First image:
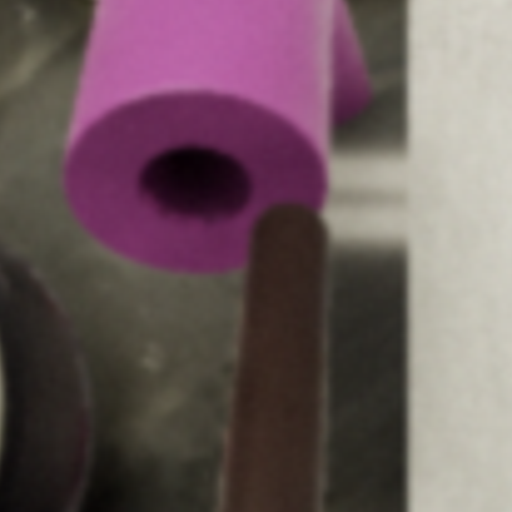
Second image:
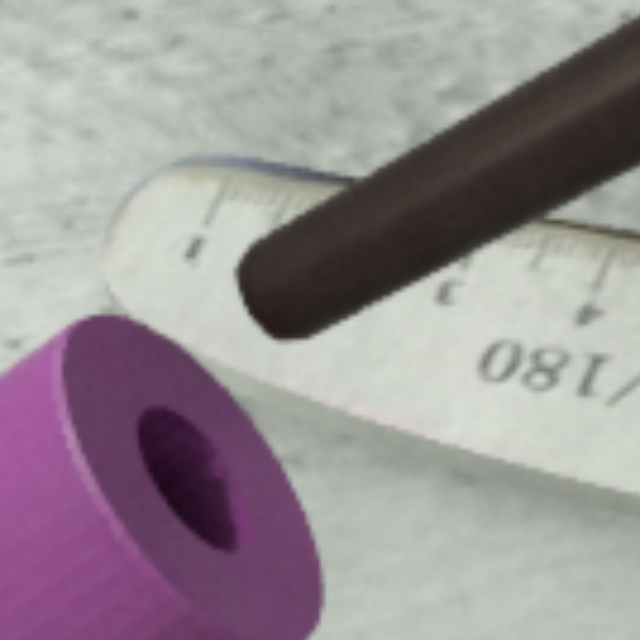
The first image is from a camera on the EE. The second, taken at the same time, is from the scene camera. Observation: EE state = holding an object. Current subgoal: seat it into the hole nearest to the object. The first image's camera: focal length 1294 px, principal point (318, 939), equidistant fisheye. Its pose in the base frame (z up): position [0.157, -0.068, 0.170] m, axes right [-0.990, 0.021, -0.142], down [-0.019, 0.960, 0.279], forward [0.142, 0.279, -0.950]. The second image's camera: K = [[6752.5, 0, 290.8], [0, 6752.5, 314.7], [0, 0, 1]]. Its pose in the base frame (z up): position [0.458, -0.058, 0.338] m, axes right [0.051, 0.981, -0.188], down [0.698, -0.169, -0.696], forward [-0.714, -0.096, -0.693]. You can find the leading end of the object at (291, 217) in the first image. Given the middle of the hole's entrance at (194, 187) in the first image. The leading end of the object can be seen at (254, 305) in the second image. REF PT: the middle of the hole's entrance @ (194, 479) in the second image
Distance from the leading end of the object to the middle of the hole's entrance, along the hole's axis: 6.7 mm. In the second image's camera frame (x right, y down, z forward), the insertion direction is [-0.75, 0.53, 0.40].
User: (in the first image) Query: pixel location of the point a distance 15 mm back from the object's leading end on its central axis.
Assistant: (280, 361)
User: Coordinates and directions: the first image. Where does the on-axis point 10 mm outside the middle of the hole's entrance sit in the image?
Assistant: (186, 266)
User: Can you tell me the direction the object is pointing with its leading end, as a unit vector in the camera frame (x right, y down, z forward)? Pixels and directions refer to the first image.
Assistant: [0.05, -0.99, 0.15]
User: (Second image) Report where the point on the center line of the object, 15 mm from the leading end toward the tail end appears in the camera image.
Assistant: (463, 189)
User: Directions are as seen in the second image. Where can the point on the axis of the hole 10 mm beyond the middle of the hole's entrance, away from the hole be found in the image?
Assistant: (323, 390)
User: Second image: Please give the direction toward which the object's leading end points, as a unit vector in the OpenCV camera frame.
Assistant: [-0.81, 0.45, 0.39]
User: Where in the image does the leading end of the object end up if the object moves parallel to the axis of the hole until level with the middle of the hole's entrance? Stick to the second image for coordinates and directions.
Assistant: (169, 365)
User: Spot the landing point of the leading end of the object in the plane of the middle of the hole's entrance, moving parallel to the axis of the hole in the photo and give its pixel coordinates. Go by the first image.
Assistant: (293, 166)
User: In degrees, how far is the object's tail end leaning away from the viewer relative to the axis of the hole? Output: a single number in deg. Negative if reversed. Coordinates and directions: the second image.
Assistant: 1
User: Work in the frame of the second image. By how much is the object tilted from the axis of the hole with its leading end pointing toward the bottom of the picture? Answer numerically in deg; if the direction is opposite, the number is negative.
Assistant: -6
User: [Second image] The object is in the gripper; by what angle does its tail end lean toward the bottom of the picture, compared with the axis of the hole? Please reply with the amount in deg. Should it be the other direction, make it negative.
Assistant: 6
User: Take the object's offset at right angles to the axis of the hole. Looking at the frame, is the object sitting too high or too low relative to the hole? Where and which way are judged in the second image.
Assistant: Too high
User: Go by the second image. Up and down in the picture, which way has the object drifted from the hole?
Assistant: Up
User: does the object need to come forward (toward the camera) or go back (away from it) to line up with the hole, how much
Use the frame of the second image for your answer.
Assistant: forward, 6.3 mm
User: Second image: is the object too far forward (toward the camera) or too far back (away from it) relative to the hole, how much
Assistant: too far back, 6.3 mm
